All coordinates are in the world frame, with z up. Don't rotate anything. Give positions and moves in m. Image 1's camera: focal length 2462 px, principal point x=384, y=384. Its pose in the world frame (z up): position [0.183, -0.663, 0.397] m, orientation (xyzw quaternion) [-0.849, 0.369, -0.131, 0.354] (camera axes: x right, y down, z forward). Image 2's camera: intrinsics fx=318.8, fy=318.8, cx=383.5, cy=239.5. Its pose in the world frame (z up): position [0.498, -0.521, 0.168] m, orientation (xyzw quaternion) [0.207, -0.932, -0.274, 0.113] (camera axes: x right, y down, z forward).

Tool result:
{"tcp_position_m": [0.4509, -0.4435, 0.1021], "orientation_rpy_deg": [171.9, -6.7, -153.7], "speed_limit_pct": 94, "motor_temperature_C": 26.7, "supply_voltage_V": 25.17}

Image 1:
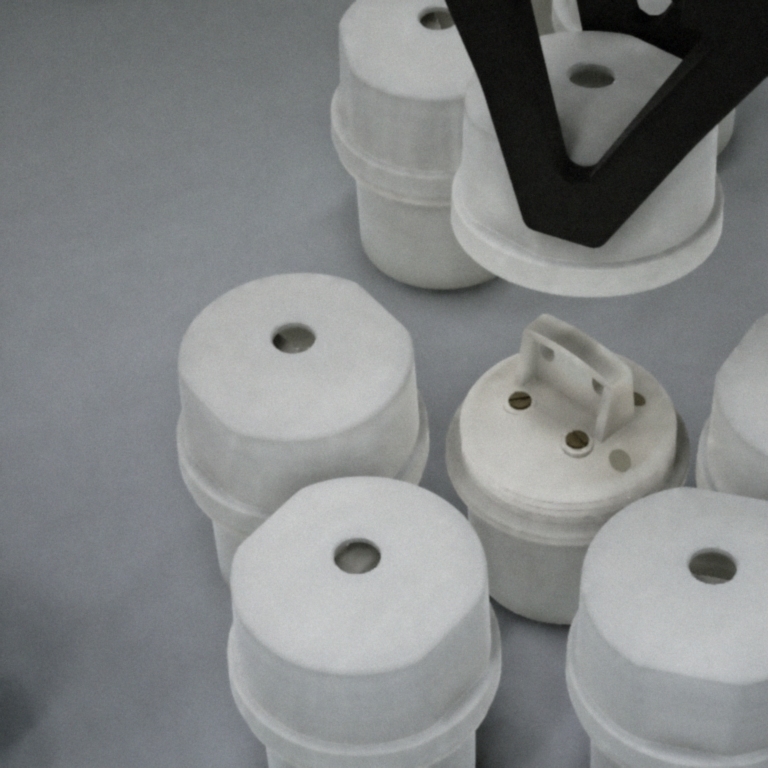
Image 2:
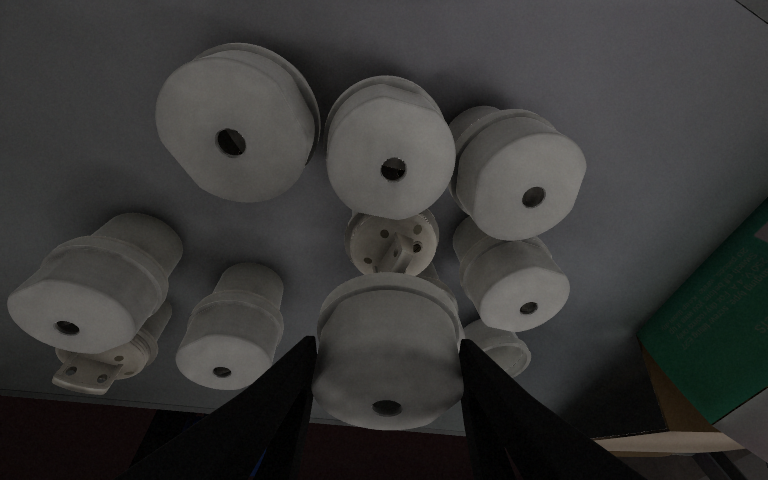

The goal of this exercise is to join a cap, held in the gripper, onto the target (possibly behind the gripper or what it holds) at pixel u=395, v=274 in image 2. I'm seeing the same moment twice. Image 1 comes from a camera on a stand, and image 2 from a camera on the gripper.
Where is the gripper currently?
[0.4509, -0.4435, 0.1021]
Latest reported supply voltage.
25.17 V
